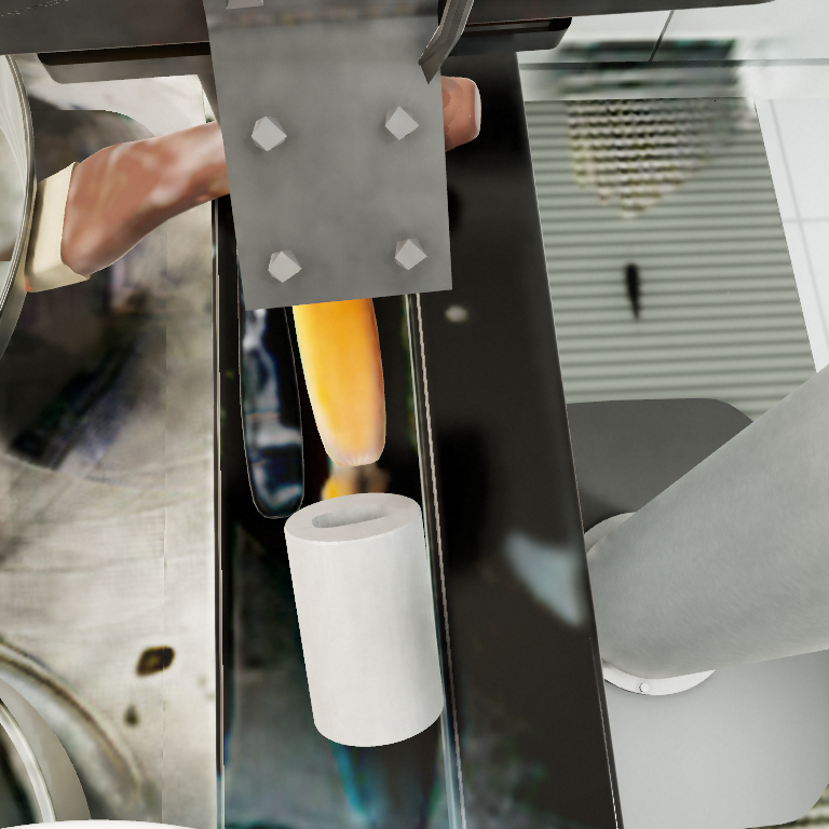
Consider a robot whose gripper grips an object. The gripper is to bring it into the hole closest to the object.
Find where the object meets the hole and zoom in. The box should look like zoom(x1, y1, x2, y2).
zoom(230, 250, 540, 560)
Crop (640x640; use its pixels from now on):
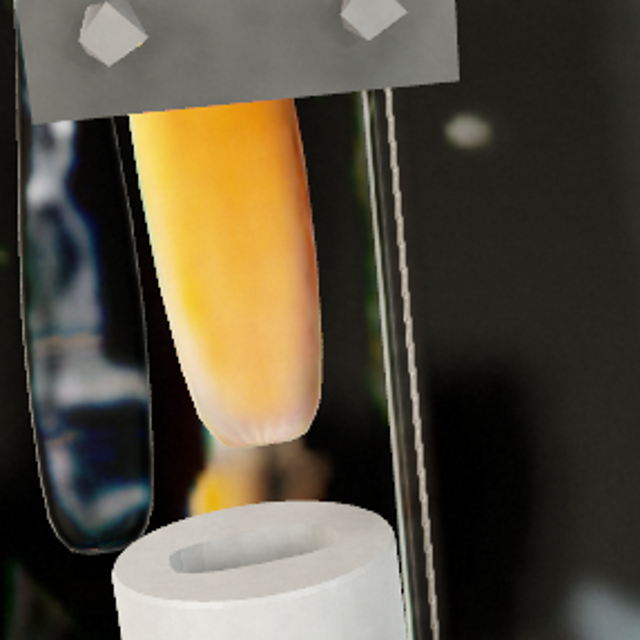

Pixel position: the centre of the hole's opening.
[253, 548]

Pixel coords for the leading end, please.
[266, 443]

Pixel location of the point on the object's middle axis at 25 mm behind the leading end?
[225, 207]

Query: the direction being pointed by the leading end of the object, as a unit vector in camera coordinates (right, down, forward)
[0.17, 0.99, 0.01]

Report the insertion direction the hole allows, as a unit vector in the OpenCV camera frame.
[0.11, 0.96, 0.24]

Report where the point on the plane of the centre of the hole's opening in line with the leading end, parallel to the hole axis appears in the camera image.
[279, 542]

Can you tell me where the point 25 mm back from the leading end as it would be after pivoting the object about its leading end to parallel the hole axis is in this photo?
[235, 208]

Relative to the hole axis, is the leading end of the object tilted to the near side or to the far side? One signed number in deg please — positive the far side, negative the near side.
-13

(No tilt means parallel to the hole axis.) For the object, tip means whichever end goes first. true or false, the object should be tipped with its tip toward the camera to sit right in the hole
false

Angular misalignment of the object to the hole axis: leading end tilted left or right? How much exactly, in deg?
right, 2°

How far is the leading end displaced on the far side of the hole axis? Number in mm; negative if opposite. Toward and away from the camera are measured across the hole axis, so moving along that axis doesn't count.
0.6
